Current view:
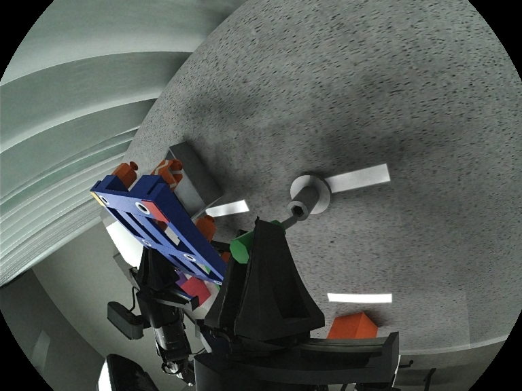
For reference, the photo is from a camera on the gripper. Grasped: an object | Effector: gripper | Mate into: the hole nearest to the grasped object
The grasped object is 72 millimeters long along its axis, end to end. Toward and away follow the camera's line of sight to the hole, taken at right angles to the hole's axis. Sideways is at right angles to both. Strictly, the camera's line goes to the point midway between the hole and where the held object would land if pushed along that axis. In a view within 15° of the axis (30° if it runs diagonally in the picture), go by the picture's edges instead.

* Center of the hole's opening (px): (297, 211)
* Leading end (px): (297, 217)
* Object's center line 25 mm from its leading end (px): (281, 227)
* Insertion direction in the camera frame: [0.53, -0.43, 0.73]
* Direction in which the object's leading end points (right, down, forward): [0.63, -0.21, 0.75]
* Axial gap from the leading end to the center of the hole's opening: 9.6 mm
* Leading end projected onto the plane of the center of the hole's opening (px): (301, 212)
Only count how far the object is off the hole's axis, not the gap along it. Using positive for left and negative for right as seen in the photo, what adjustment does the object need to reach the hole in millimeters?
+3.5 mm
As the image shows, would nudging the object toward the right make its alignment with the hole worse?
Yes
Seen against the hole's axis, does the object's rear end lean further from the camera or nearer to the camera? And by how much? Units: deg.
7° nearer
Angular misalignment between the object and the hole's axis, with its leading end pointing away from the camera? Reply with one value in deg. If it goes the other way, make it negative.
7
